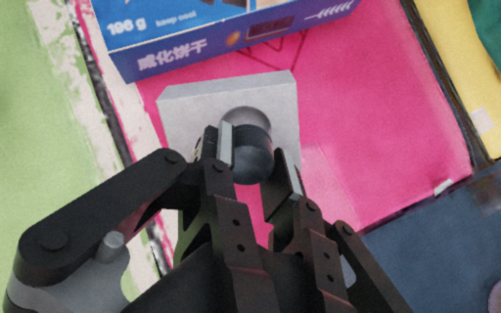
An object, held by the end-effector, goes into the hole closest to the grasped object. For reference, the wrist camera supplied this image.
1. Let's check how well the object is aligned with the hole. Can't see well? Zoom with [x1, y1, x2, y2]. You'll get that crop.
[190, 90, 310, 210]
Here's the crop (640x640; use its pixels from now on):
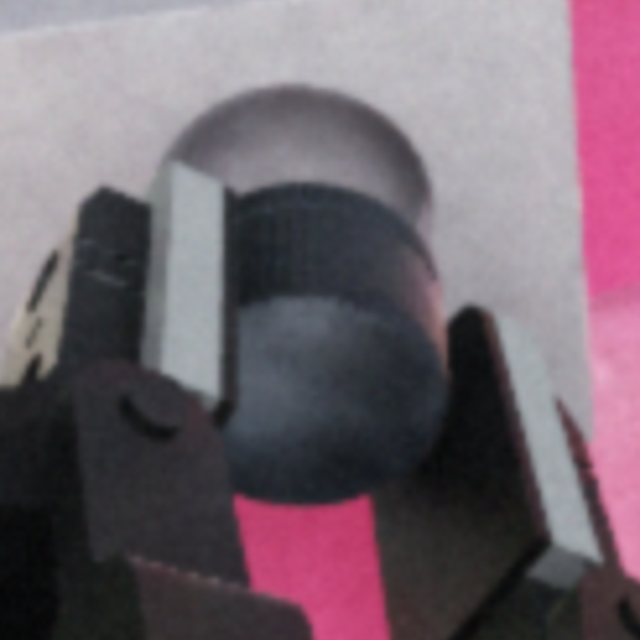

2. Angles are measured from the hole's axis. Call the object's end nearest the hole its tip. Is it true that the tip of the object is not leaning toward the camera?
No

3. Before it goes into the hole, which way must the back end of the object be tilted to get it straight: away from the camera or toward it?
The back end must be tilted 10° toward the camera.

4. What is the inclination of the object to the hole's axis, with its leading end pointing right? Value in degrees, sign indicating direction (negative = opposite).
0
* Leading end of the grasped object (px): (304, 294)
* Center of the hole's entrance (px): (292, 220)
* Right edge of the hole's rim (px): (435, 219)
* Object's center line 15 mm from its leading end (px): (305, 389)
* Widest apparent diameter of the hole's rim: 285 px
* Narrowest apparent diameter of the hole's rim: 259 px
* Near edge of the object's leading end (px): (303, 177)
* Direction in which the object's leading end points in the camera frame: [-0.01, -0.63, 0.78]
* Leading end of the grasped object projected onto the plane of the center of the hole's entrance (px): (302, 214)
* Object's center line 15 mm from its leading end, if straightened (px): (305, 365)
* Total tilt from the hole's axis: 10°
